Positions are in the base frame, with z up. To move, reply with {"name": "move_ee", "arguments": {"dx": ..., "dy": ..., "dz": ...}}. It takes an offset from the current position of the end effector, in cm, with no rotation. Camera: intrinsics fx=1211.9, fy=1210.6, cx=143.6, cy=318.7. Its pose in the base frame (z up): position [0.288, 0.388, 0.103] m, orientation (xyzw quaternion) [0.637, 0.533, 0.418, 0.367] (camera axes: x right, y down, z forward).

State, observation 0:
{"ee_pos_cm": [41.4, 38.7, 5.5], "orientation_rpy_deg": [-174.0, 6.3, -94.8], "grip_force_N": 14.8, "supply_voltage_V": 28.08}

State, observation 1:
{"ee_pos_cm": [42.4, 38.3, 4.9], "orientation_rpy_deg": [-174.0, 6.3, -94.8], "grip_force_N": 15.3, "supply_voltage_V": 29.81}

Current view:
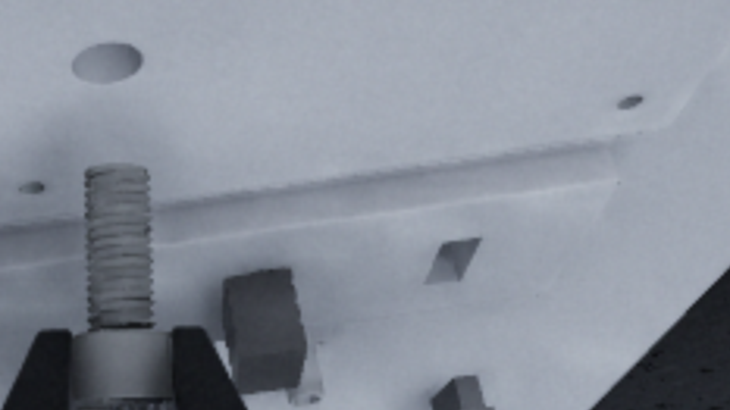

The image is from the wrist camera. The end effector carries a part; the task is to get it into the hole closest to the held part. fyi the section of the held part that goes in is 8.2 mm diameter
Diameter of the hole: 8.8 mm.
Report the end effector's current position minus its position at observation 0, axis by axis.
[1.0, -0.4, -0.6]
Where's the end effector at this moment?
[42.4, 38.3, 4.9]
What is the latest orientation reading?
[-174.0, 6.3, -94.8]
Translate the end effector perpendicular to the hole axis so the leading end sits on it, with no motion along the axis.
{"name": "move_ee", "arguments": {"dx": -0.1, "dy": 0.1, "dz": 0.0}}
